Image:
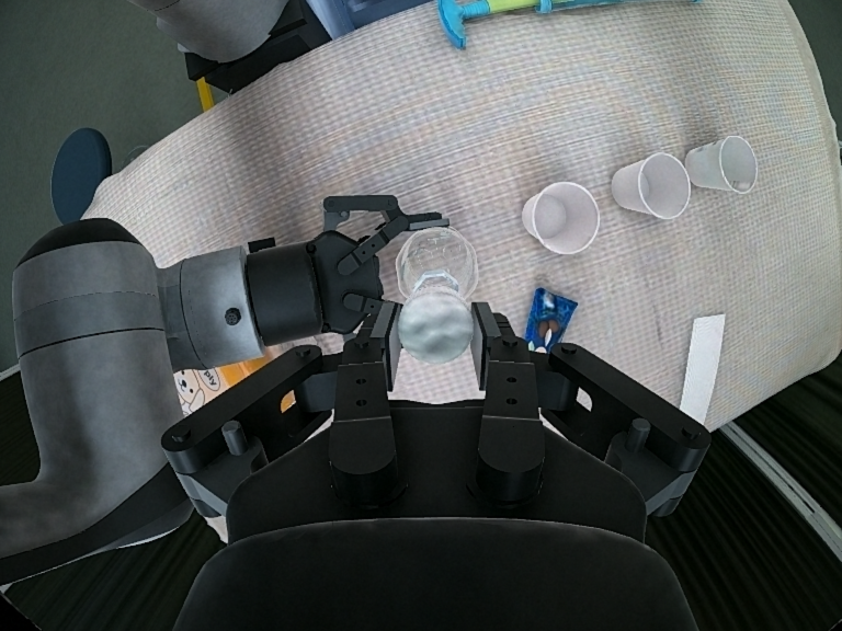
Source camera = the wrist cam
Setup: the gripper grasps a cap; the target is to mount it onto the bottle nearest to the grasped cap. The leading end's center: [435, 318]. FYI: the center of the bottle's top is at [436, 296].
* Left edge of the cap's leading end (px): [400, 318]
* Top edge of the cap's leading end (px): [436, 284]
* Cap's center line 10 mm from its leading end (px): [435, 325]
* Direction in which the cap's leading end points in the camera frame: [0.04, -0.25, 0.97]
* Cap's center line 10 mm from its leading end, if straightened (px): [435, 325]
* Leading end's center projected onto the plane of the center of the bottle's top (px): [436, 301]

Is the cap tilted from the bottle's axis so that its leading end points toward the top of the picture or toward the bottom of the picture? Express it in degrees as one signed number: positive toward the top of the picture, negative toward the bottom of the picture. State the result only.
-1

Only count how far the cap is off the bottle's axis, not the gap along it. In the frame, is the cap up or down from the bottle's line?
It's down from the line in the frame.

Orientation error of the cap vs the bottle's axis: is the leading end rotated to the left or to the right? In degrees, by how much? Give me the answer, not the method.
1 degree left
